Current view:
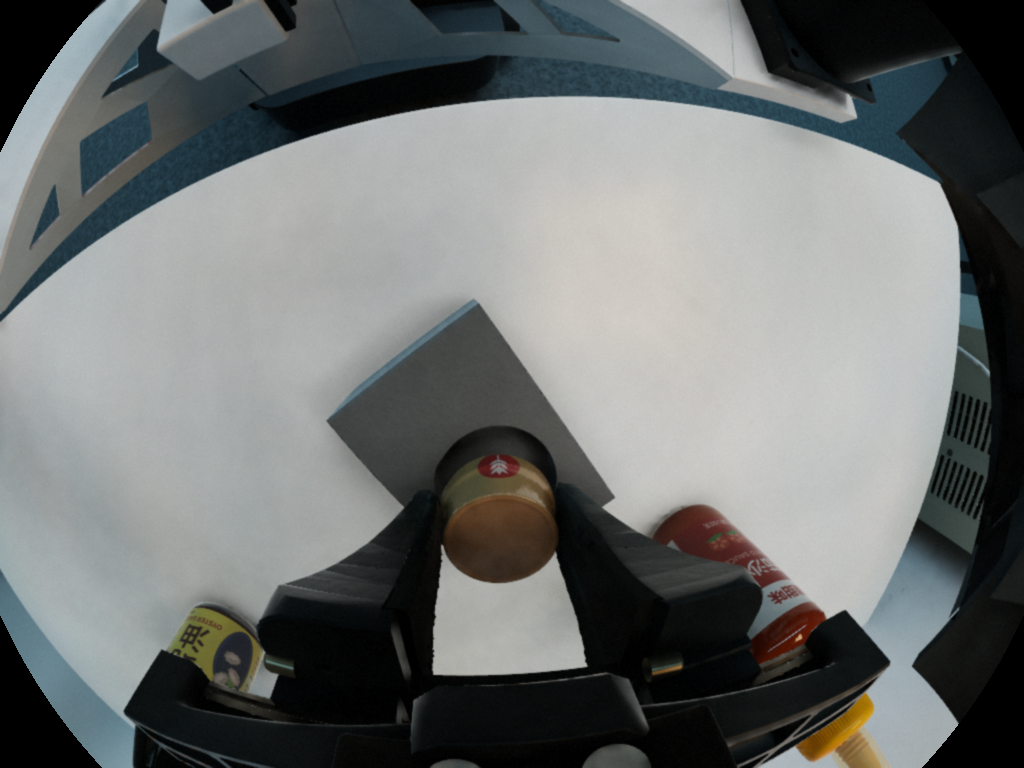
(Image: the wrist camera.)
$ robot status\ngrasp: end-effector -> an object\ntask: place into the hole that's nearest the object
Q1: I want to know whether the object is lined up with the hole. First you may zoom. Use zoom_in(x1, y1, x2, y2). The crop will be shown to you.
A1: zoom_in(400, 420, 610, 630)
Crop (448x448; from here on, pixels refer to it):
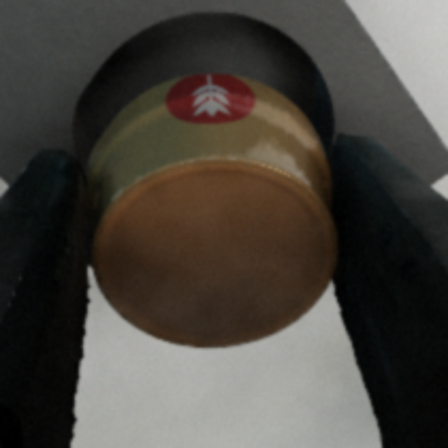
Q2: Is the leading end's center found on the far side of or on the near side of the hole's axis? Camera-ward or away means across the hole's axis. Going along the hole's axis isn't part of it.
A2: Far side
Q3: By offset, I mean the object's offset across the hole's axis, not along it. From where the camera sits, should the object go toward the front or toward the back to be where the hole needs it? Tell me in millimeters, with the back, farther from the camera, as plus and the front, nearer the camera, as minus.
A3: -5 mm
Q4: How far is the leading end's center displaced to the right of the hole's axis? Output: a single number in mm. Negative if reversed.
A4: -1
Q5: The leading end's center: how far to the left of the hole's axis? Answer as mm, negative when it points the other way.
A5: +1
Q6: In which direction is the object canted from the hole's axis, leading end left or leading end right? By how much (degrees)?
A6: Right, 3 degrees
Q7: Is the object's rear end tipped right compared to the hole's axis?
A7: No
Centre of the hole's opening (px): x=205, y=136
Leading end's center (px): x=207, y=176
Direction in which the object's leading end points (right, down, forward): [-0.08, -0.25, 0.96]
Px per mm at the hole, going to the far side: 5.6
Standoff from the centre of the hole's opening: 3 mm
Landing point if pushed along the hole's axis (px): x=205, y=165
